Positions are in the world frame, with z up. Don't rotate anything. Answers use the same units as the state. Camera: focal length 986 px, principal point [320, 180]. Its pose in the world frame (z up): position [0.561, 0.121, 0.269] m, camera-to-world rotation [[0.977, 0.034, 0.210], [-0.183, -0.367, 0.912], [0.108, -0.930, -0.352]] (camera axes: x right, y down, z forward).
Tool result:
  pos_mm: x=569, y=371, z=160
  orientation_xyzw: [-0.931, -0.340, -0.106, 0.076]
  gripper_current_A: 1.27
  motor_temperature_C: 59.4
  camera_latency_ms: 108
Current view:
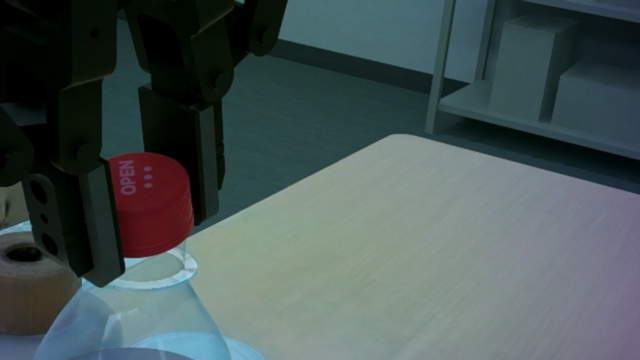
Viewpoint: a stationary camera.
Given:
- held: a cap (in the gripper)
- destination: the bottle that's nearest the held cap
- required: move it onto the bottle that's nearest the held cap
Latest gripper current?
1.27 A
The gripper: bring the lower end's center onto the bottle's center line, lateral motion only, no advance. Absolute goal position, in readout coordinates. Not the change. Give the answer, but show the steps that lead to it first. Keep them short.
Now at x=569, y=371, z=160
Move by x=0, y=-2, z=0
x: 569 + 0 = 569
y: 371 - 2 = 369
z: 160 + 0 = 160
Final answer: x=569, y=369, z=160
